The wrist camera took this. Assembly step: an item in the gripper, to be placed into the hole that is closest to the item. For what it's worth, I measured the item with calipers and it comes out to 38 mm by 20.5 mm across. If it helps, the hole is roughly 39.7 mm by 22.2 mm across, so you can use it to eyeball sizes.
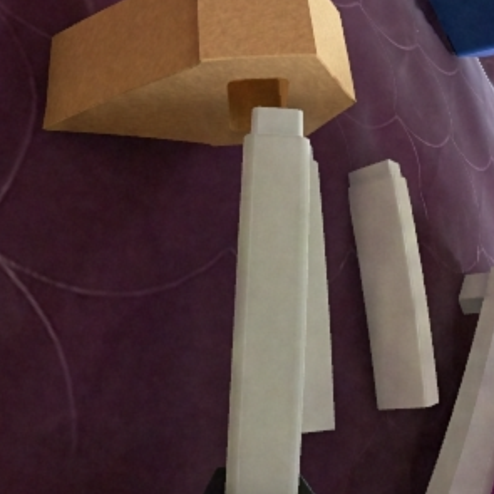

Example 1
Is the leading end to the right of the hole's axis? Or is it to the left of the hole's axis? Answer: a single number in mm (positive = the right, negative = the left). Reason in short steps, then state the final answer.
Leading end at [274, 132], hole at [257, 106]
Gap along the axis ≈ 19.2 mm
Pushed straight in, it lands at [269, 86]
Its miss has a component of 14.3 px to the right
Scale that way ≈ 2.7 px/mm
Offset = 14.3 / 2.7 = 5.3 mm
Answer: 5.3

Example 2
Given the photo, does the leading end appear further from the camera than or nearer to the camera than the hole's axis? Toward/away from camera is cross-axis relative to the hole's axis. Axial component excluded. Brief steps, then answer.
Leading end at [274, 132], hole at [257, 106]
Gap along the axis ≈ 19.2 mm
Pushed straight in, it lands at [269, 86]
Its miss has a component of 18.6 px nearer to the camera
Scale that way ≈ 1.36 px/mm
Offset = 18.6 / 1.36 = 13.7 mm
Answer: nearer
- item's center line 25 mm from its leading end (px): [272, 198]
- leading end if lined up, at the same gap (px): [261, 150]
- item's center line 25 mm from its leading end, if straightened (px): [280, 198]
